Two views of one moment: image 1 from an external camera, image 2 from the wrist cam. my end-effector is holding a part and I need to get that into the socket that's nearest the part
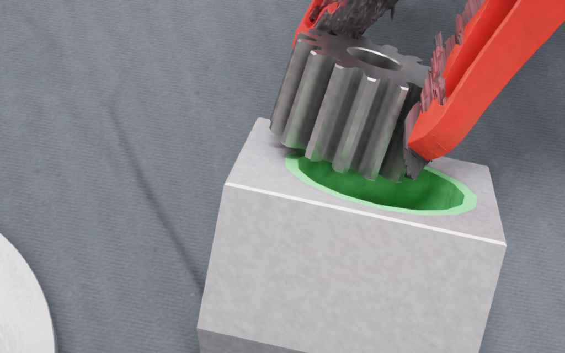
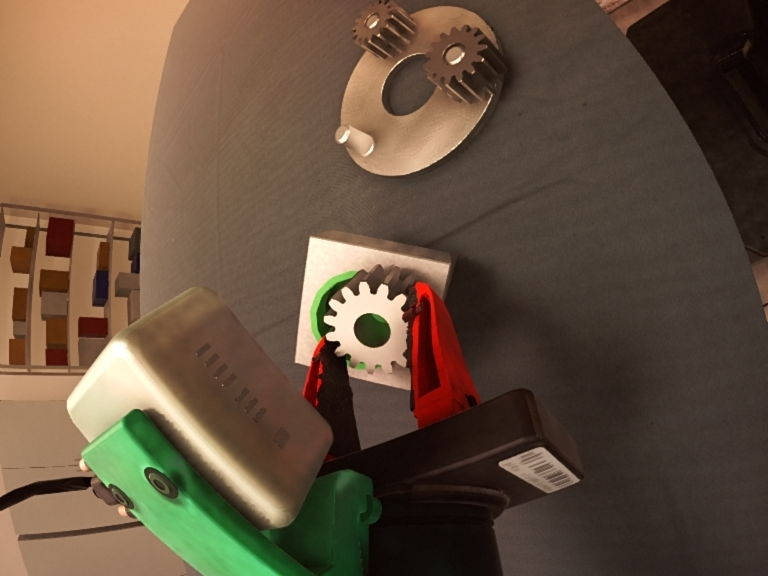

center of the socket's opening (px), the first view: (380,179)
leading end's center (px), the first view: (344,147)
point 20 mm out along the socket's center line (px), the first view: (397,105)
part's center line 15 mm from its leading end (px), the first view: (362,95)
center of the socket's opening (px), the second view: (359,322)
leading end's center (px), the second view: (385,307)
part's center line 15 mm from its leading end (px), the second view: (377,320)
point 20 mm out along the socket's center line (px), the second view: (349,336)
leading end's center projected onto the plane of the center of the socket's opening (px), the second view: (386,306)
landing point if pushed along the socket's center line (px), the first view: (341,158)
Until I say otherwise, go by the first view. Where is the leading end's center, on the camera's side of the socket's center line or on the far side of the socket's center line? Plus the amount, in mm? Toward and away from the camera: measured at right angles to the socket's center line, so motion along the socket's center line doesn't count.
11 mm to the far side
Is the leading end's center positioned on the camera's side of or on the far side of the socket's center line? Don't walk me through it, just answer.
far side
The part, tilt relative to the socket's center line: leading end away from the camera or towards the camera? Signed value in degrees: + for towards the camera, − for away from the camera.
-2.8
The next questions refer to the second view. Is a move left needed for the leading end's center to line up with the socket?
yes
